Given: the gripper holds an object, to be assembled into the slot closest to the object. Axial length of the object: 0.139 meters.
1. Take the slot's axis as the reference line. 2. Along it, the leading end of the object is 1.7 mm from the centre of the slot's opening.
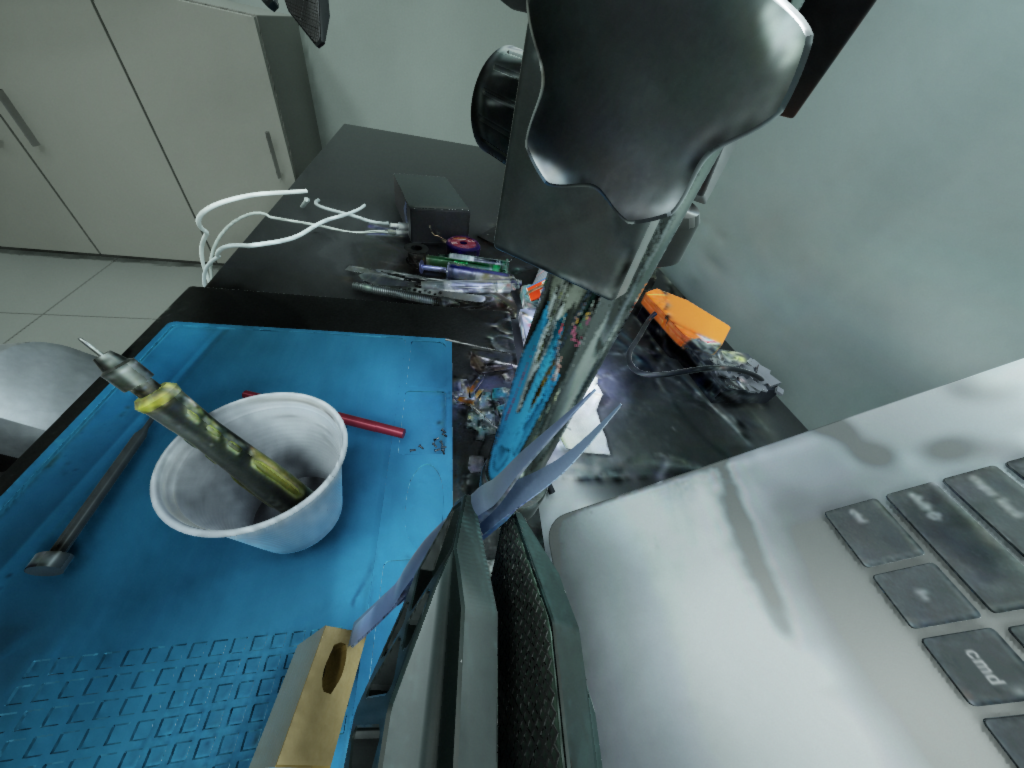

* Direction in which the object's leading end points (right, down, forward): [-0.59, 0.67, 0.45]
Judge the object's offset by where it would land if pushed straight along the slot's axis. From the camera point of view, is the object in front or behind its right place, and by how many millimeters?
Behind, 7.3 mm
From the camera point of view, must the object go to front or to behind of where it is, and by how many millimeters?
To front, 7.3 mm
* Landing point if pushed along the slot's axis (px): x=350, y=635
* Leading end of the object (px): x=352, y=634
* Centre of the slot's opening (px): x=334, y=666
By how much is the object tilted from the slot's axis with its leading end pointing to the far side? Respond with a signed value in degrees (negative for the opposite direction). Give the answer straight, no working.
-1.7
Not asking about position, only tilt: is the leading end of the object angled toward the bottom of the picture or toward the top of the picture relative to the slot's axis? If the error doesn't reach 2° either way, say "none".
Down
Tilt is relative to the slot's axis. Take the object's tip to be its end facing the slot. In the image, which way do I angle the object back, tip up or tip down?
Tip up
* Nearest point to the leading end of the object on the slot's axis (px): x=336, y=666
